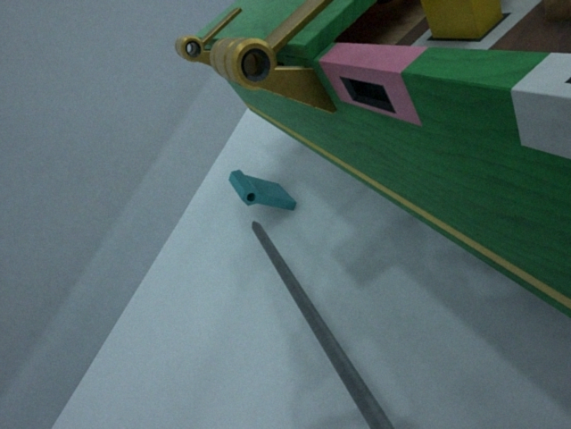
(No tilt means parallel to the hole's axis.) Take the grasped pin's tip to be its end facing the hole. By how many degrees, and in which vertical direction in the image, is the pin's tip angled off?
4° down
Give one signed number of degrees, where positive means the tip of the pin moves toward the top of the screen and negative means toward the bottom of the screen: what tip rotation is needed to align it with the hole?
4
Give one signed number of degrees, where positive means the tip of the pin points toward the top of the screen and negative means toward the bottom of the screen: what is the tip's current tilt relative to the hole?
-4
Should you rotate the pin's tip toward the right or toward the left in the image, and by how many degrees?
Toward the left, 2°
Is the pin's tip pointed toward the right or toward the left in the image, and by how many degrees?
Toward the right, 2°
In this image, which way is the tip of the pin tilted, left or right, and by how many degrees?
Right, 2 degrees
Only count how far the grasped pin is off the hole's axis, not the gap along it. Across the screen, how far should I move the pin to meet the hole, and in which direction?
8.8 mm to the right
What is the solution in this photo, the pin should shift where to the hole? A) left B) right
B
